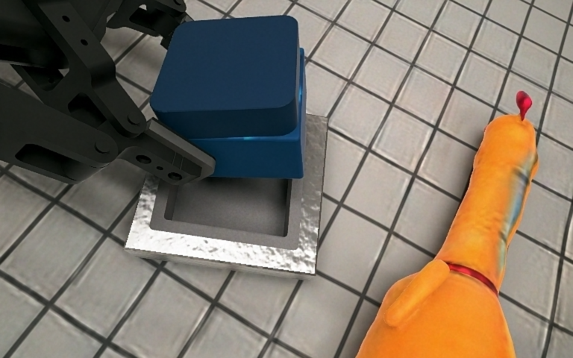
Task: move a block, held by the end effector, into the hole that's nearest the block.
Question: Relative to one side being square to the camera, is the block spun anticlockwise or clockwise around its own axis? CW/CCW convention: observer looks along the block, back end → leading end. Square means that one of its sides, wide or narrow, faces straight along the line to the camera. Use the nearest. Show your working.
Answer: Across its leading end, its midline runs from x=191, y=129 to x=307, y=130
Square to the camera, that would run from x=189, y=145 to x=304, y=115
So it's rolled about 20° clockwise
Final answer: Clockwise
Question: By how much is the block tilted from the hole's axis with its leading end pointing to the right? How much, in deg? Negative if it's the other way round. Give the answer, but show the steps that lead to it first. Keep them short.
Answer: Leading end at x=247, y=130
30 mm back along its center line: x=236, y=90
If it were straight, that would be at x=249, y=100
The difference has a component of 13.2 px to the left
At about 2.03 px/mm, that's 13.2 / 2.03 = 6.5 mm
Its back end leans asin(6.5 / 30) = 13° that way, so its leading end points to the right
Final answer: +13
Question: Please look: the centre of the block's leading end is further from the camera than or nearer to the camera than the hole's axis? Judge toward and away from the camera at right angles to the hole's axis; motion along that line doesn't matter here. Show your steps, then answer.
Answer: Leading end at x=247, y=130, hole at x=234, y=170
Gap along the axis ≈ 15.5 mm
Pushed straight in, it lands at x=247, y=142
Its miss has a component of 28.5 px further from the camera
Scale that way ≈ 1.5 px/mm
Offset = 28.5 / 1.5 = 19.0 mm
Final answer: Further
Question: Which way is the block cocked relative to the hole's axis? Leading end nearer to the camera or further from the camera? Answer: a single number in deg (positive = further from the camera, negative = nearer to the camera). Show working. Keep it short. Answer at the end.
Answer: If it were straight, the block would be seen about 30° from end-on
It's seen about 43° from end-on
Its back end leans 43 - 30 = 13° further from the camera, so its leading end points nearer to the camera
Final answer: -13
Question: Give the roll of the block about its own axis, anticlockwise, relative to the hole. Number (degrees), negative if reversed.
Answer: +1
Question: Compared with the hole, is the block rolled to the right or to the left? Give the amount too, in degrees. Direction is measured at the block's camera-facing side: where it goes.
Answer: Right, 1 degree
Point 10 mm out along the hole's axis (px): x=234, y=164
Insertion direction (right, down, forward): [-0.13, 0.37, 0.92]
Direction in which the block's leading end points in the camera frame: [0.09, 0.55, 0.83]
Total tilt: 17 degrees
